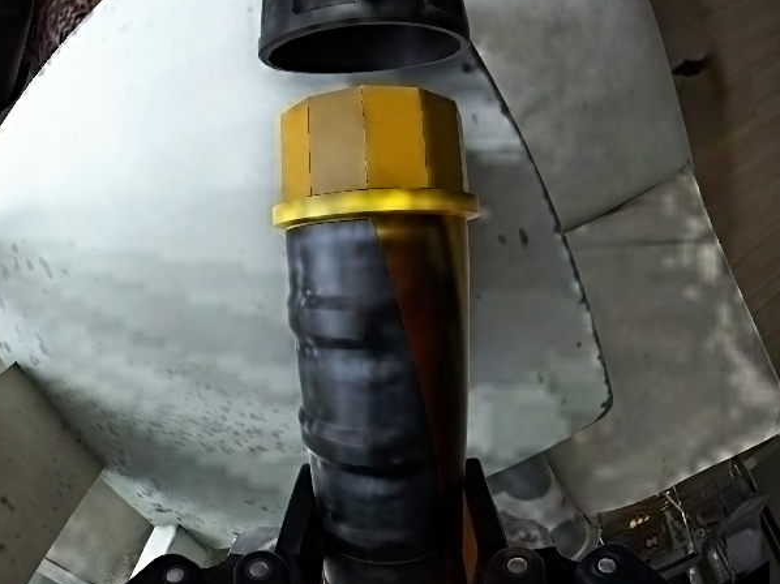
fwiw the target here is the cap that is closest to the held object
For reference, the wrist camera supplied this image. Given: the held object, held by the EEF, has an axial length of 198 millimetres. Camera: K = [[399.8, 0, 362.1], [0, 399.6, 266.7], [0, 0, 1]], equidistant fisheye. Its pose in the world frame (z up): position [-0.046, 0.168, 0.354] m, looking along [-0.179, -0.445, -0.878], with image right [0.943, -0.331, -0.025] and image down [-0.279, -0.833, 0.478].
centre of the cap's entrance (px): (364,53)
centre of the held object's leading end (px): (370,121)
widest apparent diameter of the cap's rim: 191 px
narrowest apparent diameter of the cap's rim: 46 px
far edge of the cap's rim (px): (366,71)
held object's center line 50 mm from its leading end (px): (381,319)
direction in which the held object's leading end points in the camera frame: [-0.06, -1.00, -0.03]
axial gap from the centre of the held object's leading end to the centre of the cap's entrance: 17.7 mm
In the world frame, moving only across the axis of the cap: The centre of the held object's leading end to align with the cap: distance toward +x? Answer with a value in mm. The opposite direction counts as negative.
0.0
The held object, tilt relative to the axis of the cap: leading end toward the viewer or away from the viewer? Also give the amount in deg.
away, 15 deg
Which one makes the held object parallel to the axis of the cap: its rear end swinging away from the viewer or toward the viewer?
away
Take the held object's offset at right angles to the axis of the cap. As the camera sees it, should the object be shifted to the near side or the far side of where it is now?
the near side
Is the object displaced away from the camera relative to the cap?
Yes
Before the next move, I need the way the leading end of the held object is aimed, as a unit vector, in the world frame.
[0.23, 0.86, -0.45]
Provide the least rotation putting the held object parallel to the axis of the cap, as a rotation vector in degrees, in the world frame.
[14, -4, 0]
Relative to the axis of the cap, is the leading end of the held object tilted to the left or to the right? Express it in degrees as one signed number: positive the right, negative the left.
1
